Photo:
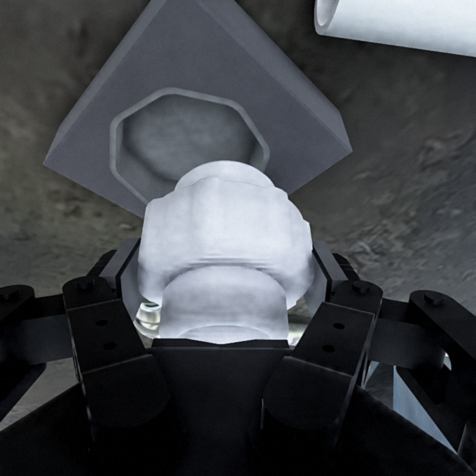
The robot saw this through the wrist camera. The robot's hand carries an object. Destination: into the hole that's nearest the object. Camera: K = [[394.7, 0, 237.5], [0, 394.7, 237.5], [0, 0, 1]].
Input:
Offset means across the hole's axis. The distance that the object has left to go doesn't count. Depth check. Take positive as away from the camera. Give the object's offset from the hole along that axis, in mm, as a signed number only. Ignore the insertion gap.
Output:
-2.8

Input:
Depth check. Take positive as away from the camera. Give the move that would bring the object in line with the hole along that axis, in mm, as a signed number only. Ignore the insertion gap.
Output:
+2.8

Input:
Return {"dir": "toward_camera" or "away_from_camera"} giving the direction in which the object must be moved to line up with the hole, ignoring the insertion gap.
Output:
{"dir": "away_from_camera"}

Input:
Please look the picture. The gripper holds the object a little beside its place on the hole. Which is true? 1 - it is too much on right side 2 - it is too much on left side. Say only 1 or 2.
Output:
1

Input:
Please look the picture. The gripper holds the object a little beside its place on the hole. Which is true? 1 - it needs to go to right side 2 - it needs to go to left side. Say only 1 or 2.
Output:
2

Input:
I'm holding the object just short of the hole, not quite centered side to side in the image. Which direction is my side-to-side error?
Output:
Rightward.

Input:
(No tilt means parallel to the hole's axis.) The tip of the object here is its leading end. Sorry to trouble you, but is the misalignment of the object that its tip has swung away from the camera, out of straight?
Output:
No
